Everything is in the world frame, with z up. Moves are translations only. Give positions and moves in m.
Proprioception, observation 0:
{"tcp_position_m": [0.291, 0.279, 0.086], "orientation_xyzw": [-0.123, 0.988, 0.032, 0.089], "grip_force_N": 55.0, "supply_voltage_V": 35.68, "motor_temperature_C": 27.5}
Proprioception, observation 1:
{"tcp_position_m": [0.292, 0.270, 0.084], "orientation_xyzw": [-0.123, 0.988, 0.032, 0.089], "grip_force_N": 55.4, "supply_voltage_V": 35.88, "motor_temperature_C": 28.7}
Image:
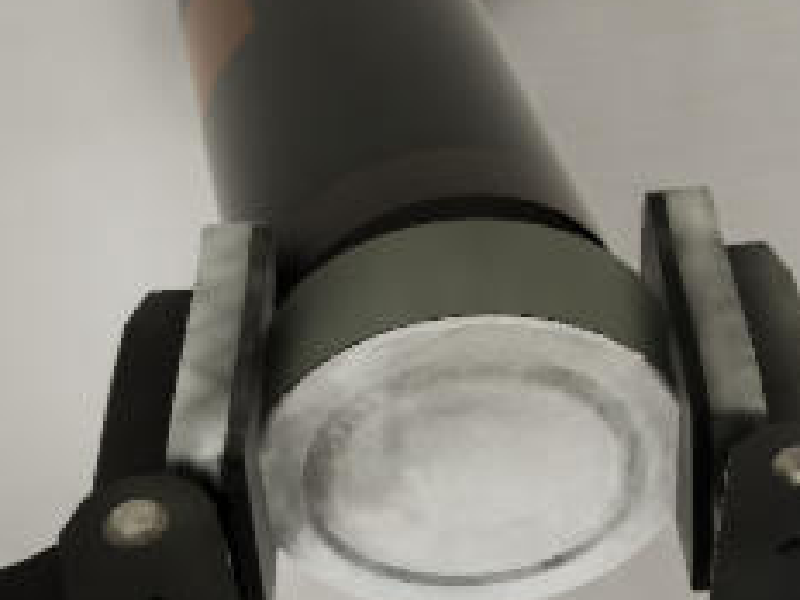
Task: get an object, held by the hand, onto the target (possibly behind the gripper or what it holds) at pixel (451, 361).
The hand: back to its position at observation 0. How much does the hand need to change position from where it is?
[-0.001, 0.009, 0.002]
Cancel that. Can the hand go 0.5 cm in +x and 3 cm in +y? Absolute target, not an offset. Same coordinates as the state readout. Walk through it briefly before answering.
Now at [0.292, 0.270, 0.084]
Move by [0.005, 0.030, 0.000]
x: 0.292 + 0.005 = 0.297
y: 0.270 + 0.030 = 0.300
z: 0.084 + 0.000 = 0.084
=> [0.297, 0.300, 0.084]
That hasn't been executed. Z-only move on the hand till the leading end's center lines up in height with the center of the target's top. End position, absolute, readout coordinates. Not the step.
[0.292, 0.270, 0.074]
